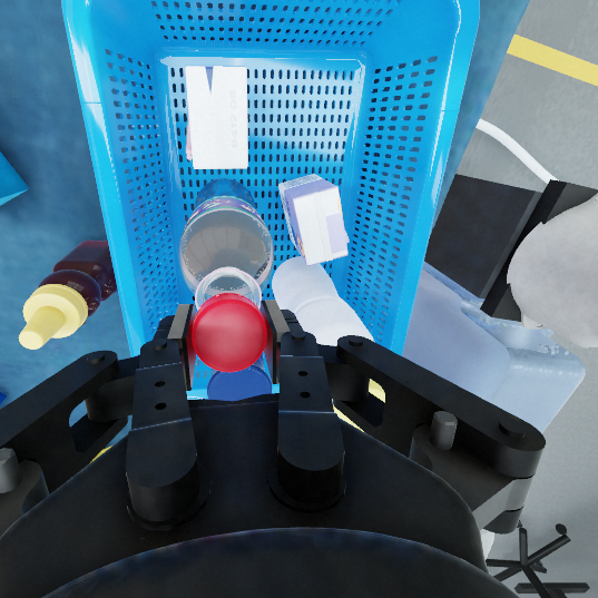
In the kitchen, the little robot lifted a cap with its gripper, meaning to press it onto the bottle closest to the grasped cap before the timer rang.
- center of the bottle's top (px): (229, 316)
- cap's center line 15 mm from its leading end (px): (229, 336)
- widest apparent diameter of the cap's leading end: 70 px
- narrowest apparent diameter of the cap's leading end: 68 px
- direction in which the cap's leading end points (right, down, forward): [-0.11, -0.16, 0.98]
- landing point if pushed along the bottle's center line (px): (228, 318)
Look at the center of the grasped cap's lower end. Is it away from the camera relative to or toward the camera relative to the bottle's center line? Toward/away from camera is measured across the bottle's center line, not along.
away
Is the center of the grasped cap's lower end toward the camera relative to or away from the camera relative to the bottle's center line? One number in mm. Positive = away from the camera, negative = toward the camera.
1.2
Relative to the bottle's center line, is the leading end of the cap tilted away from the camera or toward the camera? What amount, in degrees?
away, 18°
